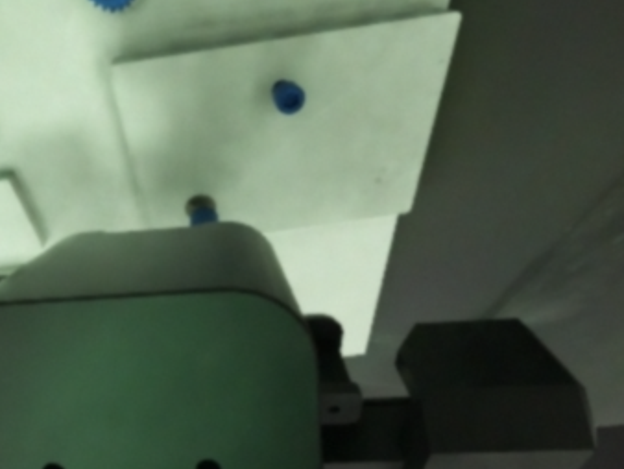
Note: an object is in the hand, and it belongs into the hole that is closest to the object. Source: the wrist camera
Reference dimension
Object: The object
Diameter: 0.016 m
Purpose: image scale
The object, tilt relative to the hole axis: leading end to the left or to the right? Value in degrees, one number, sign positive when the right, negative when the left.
5
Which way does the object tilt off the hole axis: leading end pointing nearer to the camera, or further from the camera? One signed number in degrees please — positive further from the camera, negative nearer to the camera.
-4
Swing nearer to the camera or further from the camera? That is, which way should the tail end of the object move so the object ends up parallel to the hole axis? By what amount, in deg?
4 deg nearer
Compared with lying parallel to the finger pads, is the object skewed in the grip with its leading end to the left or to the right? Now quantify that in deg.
Hard to tell from this view: somewhere between 21 deg left and 36 deg right. I'd look again from closer, or from another side.
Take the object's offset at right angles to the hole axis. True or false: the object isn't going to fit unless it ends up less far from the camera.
True
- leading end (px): [204, 217]
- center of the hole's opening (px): [200, 208]
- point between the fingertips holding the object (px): [201, 255]
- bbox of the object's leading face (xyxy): [189, 206, 218, 228]
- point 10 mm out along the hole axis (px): [202, 219]
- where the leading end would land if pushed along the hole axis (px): [203, 213]
